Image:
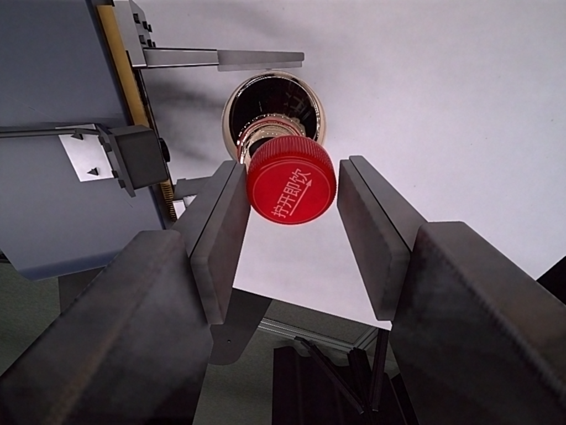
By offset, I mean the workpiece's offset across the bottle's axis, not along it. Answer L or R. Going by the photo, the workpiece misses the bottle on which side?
R
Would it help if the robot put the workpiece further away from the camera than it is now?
Yes
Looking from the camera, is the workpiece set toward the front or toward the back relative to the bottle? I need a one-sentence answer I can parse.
It is set toward the front.
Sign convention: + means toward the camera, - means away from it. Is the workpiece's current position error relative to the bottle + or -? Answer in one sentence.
The error is +.
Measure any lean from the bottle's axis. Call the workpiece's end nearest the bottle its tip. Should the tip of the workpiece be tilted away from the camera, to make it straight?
Yes
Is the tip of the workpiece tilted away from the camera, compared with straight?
No
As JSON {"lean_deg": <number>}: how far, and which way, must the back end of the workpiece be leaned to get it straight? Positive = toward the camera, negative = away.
{"lean_deg": 12}
